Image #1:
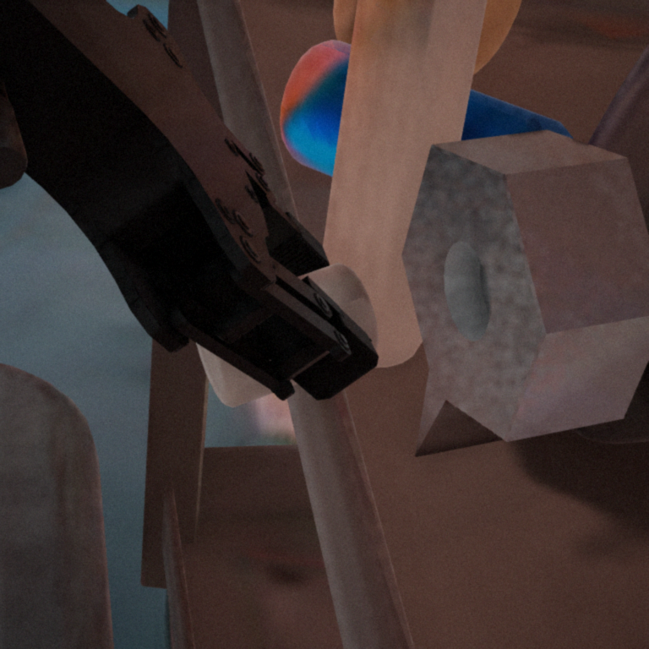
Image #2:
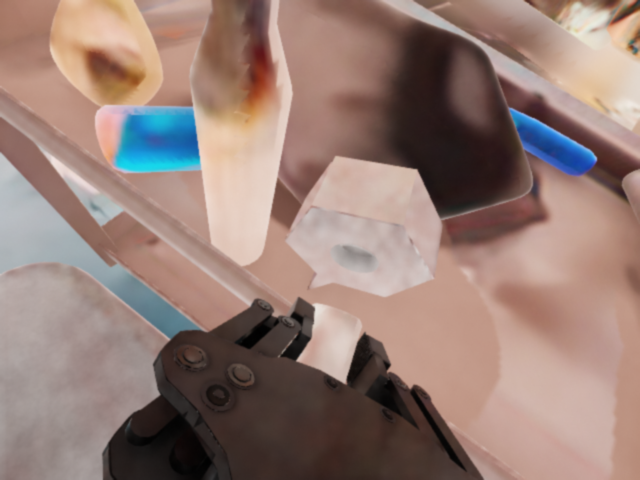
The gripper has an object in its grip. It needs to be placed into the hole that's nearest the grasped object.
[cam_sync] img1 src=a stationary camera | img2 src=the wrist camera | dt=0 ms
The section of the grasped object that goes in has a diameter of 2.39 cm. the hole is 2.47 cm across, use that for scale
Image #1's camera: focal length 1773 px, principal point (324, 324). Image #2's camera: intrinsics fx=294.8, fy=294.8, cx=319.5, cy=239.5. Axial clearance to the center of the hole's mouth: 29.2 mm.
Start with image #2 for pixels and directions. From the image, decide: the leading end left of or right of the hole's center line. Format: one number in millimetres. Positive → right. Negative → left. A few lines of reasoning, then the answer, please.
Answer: Leading end at (336, 312), hole at (353, 259)
Gap along the axis ≈ 29.2 mm
Pushed straight in, it lands at (354, 258)
Its miss has a component of 1.0 px right
Scale that way ≈ 2.04 px/mm
Offset = 1.0 / 2.04 = 0.5 mm
So: 0.5
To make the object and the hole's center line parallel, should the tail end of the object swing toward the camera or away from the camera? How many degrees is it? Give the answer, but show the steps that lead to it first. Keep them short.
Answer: If it were straight, the object would be seen about 70° from end-on
It's seen about 81° from end-on
Its tail end leans 81 - 70 = 11° away from the camera, so its leading end points toward the camera
So: toward, 11 degrees
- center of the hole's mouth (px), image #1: (466, 291)
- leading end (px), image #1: (358, 308)
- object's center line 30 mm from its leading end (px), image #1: (243, 349)
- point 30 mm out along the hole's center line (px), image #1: (355, 309)
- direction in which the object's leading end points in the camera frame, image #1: [0.91, -0.32, 0.27]
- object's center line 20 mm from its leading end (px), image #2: (321, 358)
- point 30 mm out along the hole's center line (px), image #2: (335, 314)
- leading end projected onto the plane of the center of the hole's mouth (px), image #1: (467, 290)
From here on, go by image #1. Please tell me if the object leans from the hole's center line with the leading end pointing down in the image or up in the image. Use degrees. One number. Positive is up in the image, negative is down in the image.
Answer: 10
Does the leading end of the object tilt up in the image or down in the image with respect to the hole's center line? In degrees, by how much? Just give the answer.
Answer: up, 10 degrees
